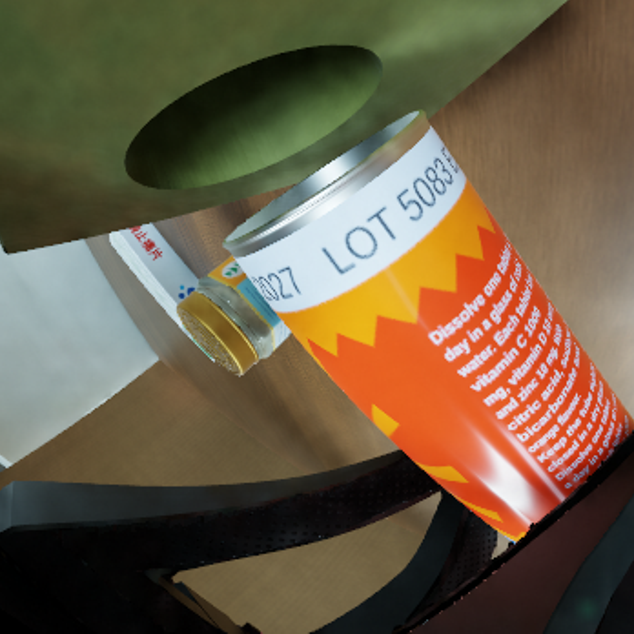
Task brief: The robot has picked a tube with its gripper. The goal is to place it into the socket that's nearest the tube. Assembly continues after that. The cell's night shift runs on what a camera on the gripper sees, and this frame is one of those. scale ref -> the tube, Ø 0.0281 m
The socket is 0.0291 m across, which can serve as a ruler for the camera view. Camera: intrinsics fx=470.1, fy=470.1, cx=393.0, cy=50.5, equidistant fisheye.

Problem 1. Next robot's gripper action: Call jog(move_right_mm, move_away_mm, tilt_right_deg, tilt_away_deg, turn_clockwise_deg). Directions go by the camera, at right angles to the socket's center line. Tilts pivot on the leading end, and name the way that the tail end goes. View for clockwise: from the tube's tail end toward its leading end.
jog(-4.0, -7.3, -8, -15, 0)
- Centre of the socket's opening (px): [259, 129]
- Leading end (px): [321, 175]
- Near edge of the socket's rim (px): [226, 72]
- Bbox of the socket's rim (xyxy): [125, 44, 382, 189]
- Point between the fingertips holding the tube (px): [566, 438]
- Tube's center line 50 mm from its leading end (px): [530, 437]
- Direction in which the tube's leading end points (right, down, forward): [-0.56, -0.83, 0.06]
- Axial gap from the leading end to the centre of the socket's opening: 6 mm
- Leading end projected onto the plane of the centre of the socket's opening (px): [300, 133]
